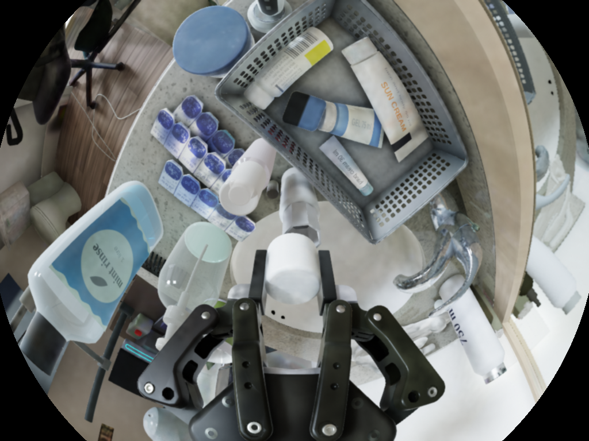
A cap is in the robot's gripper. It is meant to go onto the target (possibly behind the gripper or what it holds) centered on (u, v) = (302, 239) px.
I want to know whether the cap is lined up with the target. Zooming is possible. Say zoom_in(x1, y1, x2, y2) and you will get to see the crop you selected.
zoom_in(240, 210, 360, 330)
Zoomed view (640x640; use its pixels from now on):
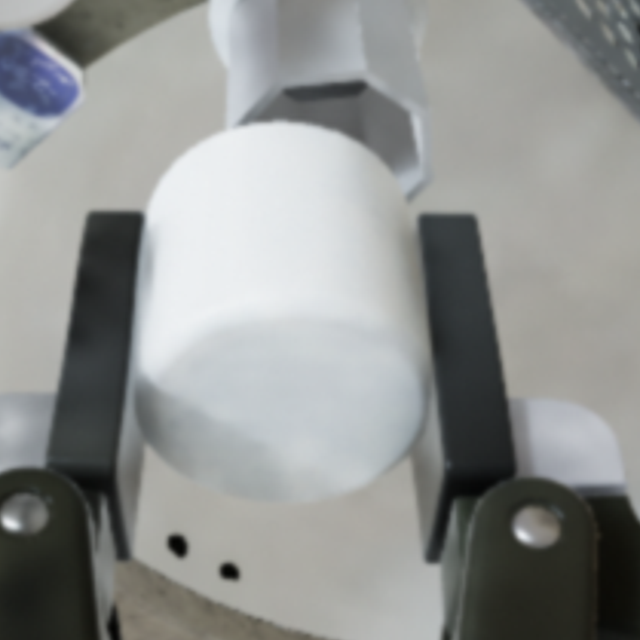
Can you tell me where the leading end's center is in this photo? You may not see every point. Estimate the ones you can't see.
[277, 225]
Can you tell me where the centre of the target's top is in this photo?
[331, 159]
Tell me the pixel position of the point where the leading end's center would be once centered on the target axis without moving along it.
[334, 191]
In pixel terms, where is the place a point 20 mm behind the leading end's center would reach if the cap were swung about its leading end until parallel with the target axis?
[280, 336]
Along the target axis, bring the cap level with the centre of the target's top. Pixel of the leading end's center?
[277, 193]
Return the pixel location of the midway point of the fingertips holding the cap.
[283, 262]
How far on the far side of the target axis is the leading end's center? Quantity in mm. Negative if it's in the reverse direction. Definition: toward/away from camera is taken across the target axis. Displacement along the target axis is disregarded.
5
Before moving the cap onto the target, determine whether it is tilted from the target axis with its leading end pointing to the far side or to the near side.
far side
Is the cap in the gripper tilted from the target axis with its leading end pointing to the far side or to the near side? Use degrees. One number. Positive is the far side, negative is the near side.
3
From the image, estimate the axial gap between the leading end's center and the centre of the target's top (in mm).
7
